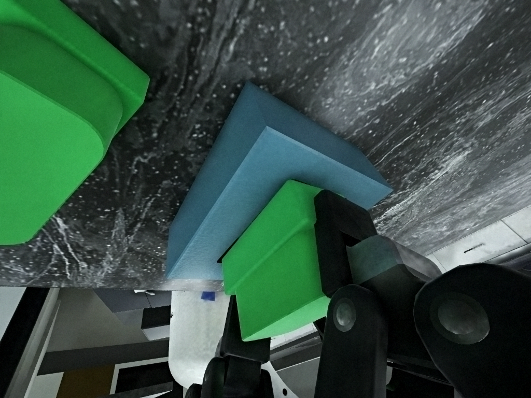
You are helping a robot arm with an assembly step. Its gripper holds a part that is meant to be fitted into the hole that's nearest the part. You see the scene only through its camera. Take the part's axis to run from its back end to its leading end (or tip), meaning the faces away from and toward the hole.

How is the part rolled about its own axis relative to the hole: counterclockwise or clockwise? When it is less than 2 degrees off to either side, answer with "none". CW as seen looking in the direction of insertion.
Counterclockwise
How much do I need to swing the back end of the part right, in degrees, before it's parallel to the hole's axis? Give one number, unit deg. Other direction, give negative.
0
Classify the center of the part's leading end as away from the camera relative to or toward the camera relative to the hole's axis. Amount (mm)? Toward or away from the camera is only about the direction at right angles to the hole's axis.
Toward, 3.8 mm
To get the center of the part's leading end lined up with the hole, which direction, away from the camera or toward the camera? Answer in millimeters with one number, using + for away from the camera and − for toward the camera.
3.8
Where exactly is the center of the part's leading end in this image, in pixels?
(276, 230)
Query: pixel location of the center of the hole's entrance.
(276, 233)
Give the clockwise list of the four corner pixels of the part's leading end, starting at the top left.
(288, 178), (344, 195), (269, 261), (220, 260)
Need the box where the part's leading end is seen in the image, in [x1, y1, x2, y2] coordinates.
[220, 178, 344, 261]
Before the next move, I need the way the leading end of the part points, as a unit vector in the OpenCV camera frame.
[-0.22, -0.75, 0.62]
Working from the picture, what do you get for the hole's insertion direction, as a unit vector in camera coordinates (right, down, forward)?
[-0.22, -0.74, 0.63]
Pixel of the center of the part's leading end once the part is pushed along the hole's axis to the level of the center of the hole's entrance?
(275, 229)
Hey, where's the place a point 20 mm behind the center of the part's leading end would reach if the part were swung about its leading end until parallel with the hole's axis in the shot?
(288, 270)
